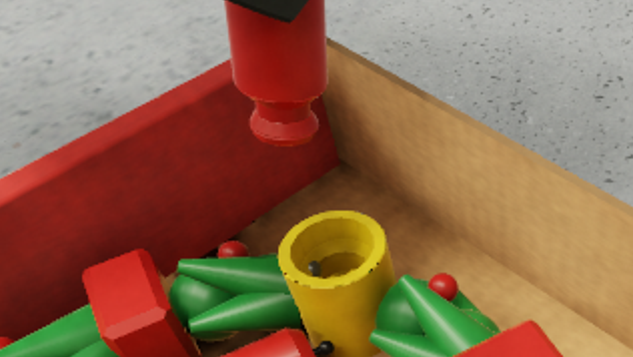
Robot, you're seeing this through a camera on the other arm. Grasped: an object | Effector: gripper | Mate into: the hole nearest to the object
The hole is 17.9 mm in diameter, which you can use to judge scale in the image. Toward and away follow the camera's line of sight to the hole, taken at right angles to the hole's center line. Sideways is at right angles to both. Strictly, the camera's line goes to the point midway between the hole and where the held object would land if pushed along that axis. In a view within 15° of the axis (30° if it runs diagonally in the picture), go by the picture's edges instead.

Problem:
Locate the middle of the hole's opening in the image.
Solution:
(332, 246)
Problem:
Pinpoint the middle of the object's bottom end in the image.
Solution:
(285, 132)
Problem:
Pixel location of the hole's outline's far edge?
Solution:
(323, 219)
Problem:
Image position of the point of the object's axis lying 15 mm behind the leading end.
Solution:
(279, 54)
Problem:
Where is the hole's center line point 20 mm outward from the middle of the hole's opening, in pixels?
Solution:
(309, 178)
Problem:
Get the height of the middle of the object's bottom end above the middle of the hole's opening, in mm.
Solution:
32.2 mm
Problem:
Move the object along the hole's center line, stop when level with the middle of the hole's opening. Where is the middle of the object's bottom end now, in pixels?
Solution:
(325, 250)
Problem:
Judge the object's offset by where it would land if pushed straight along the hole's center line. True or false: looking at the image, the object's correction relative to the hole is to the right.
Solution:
True
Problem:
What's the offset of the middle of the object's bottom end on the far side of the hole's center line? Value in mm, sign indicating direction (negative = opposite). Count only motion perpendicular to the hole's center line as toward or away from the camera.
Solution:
-0.5
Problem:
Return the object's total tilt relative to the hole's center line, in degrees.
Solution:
14°
